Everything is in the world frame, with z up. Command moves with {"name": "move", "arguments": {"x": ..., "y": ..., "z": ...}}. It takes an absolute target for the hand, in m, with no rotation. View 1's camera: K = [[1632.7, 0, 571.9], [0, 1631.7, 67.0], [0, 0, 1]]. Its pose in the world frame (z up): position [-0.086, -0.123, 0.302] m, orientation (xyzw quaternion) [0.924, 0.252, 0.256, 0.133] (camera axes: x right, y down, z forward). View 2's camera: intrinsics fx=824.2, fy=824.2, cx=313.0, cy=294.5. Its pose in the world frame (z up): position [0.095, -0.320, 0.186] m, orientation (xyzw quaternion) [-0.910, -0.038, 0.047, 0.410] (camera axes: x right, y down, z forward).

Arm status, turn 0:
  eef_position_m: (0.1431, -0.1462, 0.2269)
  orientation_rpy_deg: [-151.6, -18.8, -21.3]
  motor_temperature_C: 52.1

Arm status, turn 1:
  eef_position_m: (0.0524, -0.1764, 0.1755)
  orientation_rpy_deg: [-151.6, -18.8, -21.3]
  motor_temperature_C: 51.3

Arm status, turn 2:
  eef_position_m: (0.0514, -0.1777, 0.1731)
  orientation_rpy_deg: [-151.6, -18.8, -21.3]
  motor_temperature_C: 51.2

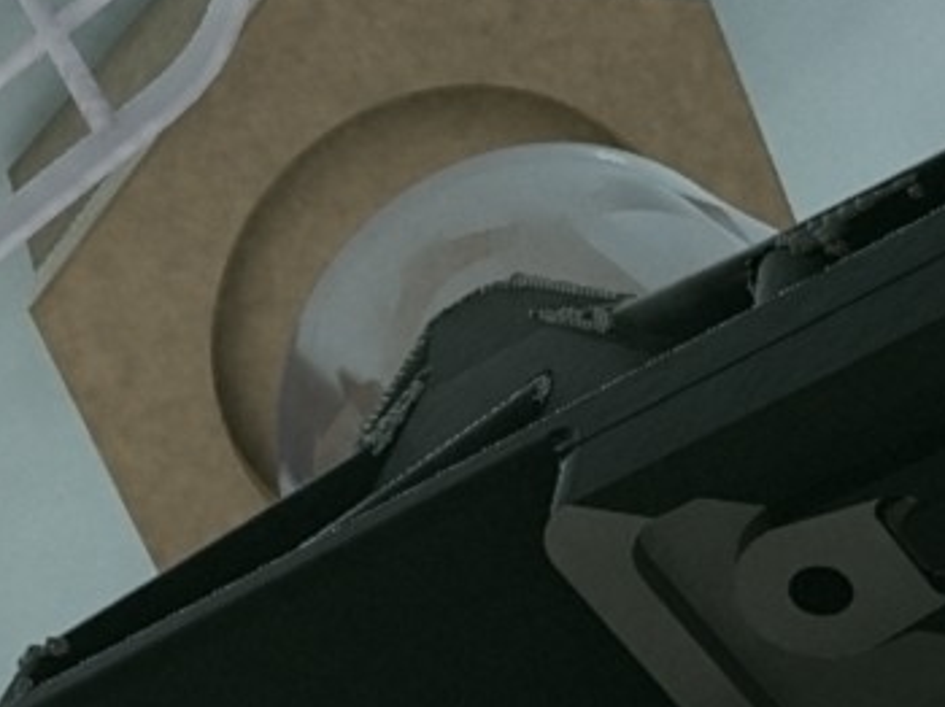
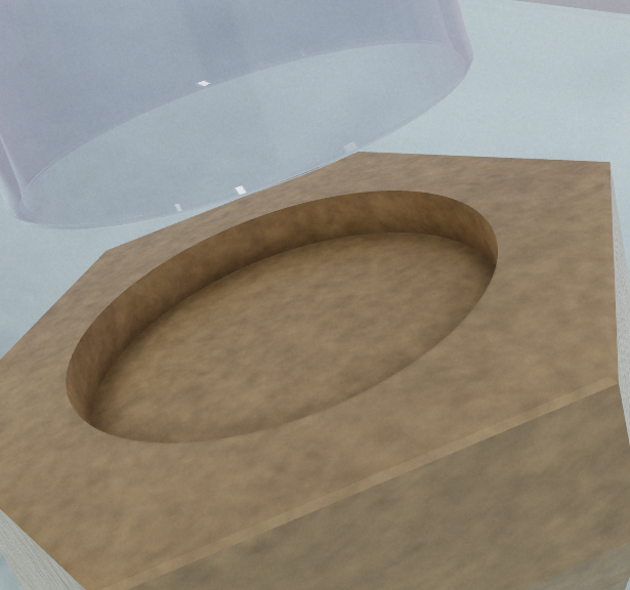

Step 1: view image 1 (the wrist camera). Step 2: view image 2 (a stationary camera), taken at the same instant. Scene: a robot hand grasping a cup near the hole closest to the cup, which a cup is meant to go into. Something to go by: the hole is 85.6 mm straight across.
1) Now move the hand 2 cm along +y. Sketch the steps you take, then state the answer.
Now at (0.0514, -0.1777, 0.1731)
Move by (0.0000, 0.0200, 0.0000)
x: 0.0514 + 0.0000 = 0.0514
y: -0.1777 + 0.0200 = -0.1577
z: 0.1731 + 0.0000 = 0.1731
=> {"name": "move", "arguments": {"x": 0.0514, "y": -0.1577, "z": 0.1731}}

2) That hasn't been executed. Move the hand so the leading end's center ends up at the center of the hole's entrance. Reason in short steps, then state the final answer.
Now at (0.0514, -0.1777, 0.1731)
Move by (0.0042, -0.0056, -0.0335)
x: 0.0514 + 0.0042 = 0.0556
y: -0.1777 - 0.0056 = -0.1833
z: 0.1731 - 0.0335 = 0.1396
=> {"name": "move", "arguments": {"x": 0.0556, "y": -0.1833, "z": 0.1396}}

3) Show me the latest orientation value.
[-151.6, -18.8, -21.3]
